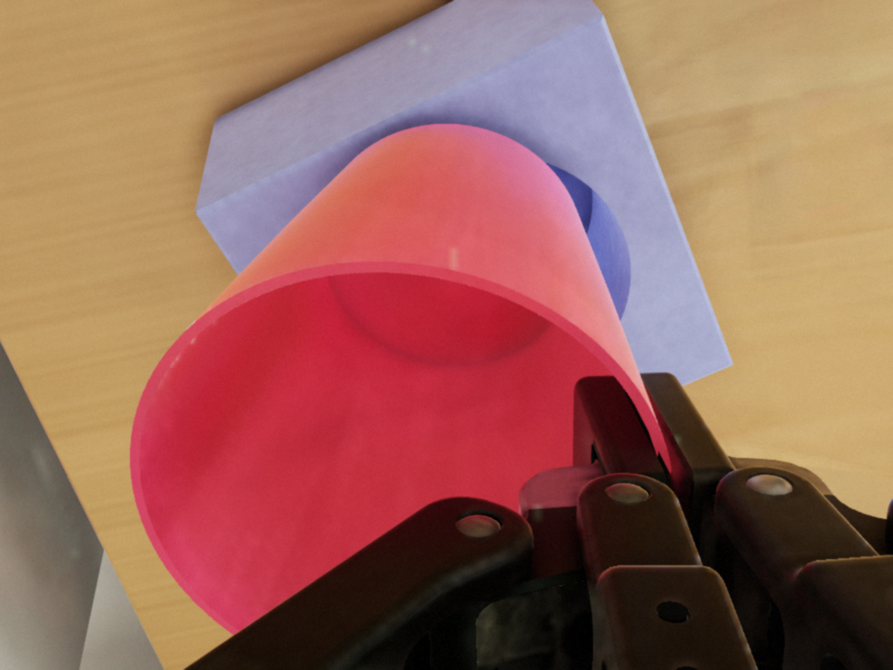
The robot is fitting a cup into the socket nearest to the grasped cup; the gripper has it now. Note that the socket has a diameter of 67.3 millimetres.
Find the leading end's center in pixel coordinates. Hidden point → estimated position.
[450, 251]
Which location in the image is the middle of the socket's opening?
[484, 293]
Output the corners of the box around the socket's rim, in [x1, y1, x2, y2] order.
[335, 155, 630, 412]
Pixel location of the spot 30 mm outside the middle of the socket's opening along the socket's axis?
[504, 368]
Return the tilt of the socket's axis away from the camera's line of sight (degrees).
32°
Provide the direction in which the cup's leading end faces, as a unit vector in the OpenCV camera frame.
[0.09, -0.50, 0.86]
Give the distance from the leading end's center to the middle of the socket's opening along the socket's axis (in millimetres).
7 mm
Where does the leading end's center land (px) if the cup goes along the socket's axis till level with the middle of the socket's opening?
[446, 235]
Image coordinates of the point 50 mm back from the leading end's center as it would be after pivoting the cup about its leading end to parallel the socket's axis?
[481, 388]
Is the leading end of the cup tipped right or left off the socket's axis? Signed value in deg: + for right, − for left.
10
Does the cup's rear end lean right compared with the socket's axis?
No
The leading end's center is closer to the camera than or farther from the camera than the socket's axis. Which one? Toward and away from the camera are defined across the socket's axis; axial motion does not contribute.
Closer
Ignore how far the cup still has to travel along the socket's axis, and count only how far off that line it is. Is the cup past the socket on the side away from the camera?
No
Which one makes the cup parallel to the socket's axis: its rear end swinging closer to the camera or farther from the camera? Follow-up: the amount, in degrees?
Farther, 5°
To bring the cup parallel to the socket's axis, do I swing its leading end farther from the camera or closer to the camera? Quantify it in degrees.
Closer, 5°
